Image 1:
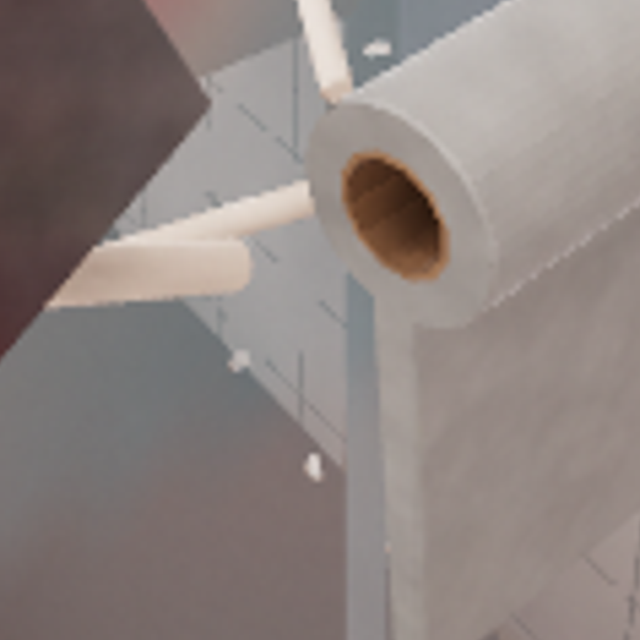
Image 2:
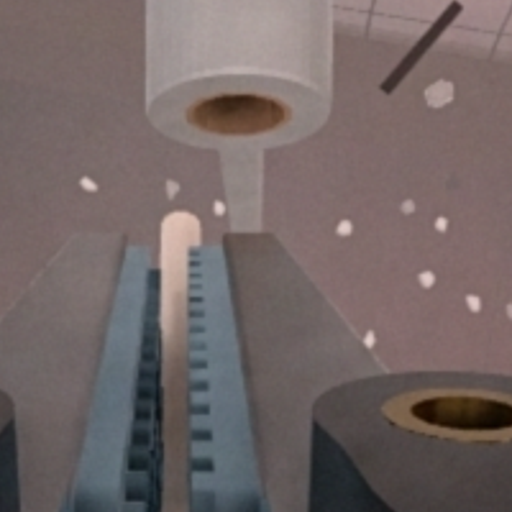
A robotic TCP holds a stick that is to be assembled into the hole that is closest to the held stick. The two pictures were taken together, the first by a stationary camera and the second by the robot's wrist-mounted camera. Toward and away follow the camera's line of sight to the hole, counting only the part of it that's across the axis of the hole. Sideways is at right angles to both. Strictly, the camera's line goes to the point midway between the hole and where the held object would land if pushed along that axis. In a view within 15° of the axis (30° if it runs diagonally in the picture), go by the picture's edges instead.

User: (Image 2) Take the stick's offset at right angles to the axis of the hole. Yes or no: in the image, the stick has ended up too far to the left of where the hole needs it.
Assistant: Yes

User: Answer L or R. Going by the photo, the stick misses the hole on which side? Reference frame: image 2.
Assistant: L

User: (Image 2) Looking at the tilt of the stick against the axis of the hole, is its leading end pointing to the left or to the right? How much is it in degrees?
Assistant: 0 degrees

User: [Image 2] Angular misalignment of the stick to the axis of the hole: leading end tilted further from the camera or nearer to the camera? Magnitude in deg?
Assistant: 28 degrees further

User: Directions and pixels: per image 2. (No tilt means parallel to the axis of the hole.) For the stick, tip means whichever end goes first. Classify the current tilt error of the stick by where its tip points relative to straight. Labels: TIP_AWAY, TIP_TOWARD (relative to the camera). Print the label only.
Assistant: TIP_AWAY

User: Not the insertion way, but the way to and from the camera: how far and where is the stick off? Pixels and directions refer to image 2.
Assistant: 1.9 mm too far from the camera

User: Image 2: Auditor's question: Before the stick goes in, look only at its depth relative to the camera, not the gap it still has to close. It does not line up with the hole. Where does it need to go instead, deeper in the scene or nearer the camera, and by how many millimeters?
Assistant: Nearer the camera, 1.9 mm
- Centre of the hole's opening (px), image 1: [393, 216]
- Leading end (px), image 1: [236, 264]
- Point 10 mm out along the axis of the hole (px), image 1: [301, 276]
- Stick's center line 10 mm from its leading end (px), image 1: [147, 271]
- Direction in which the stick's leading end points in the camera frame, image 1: [0.74, -0.01, 0.67]
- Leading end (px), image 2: [181, 222]
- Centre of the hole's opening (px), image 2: [238, 115]
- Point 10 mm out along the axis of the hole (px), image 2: [237, 207]
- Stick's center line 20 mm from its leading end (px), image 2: [178, 365]
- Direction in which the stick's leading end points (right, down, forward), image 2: [0.01, -0.86, 0.51]
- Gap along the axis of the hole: 11.1 mm
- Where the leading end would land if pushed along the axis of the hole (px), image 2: [181, 122]
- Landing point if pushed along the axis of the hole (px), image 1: [337, 201]

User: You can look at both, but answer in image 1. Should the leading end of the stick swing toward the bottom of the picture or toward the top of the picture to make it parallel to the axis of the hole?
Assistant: Up

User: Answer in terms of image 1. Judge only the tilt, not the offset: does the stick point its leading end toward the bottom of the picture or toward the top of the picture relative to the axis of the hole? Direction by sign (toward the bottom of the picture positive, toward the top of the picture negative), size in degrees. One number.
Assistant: 18
